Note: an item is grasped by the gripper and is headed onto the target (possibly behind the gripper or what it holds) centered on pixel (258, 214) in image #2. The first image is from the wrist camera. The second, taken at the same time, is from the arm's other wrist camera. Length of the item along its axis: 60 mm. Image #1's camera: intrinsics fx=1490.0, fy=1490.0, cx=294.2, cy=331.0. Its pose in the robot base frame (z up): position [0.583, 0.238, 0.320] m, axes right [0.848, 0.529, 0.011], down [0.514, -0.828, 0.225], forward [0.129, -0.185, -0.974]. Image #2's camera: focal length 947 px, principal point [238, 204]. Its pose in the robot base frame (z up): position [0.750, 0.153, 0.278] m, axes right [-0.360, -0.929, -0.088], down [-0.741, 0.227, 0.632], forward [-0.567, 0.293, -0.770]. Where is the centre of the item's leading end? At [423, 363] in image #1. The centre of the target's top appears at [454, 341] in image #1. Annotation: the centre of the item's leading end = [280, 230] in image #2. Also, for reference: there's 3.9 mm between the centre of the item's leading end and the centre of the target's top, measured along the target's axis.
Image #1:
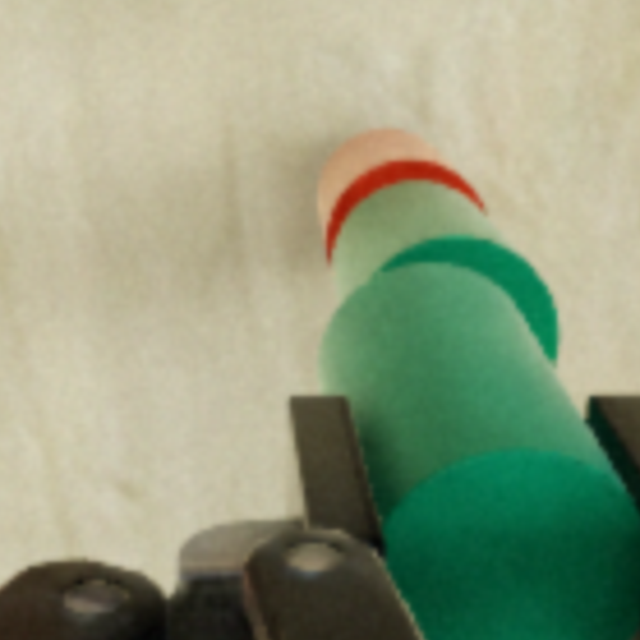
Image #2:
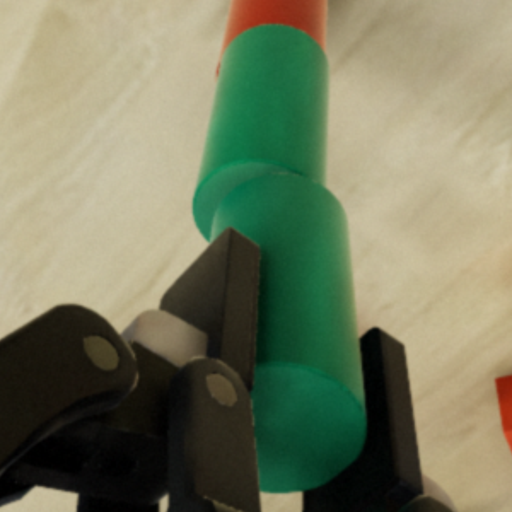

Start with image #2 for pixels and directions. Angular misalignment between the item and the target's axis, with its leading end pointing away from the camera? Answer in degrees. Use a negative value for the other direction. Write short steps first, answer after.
Leading end at [280, 230]
50 mm back along its center line: [277, 391]
If it were straight, that would be at [265, 417]
The difference has a component of 25.0 px closer to the camera
At about 3.69 px/mm, that's 25.0 / 3.69 = 6.8 mm
Its back end leans asin(6.8 / 50) = 8° that way, so its leading end points farther from the camera
So: 8
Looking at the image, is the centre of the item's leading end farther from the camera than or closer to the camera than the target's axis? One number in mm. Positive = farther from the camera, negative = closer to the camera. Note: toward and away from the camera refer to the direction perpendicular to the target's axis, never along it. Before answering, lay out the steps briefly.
Image #2: leading end at [280, 230], target at [258, 214]
Image #1: leading end at [423, 363], target at [454, 341]
Let g be the gap along the axis, d the offset away from image #2's camera, and s the offset to the right in image #2
s ≈ 5.1 mm
In image #2 it looks 3.0 mm out along the axis: 0.64 g + 0.76 d - 0.01 s = 3.0
In image #1 it looks 0.9 mm out along the axis: 0.26 g - 0.96 d + 0.11 s = 0.9
Solving: g = 3.9 mm, d = 0.7 mm
So: 0.7
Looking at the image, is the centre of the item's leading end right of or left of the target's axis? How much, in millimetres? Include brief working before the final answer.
Leading end at [280, 230], target at [258, 214]
Gap along the axis ≈ 3.9 mm
Pushed straight on, it lands at [281, 219]
Its miss has a component of 23.2 px right
Scale that way ≈ 4.58 px/mm
Offset = 23.2 / 4.58 = 5.1 mm
So: 5.1 mm right
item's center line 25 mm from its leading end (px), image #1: [453, 440]
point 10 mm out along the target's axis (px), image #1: [463, 358]
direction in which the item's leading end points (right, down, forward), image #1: [-0.06, -0.35, 0.93]
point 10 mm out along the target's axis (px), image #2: [255, 245]
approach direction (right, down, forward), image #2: [0.09, -0.63, 0.77]
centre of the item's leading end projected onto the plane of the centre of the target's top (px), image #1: [421, 357]
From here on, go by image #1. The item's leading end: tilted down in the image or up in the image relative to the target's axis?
up
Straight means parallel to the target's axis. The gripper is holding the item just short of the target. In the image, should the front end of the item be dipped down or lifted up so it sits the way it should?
down
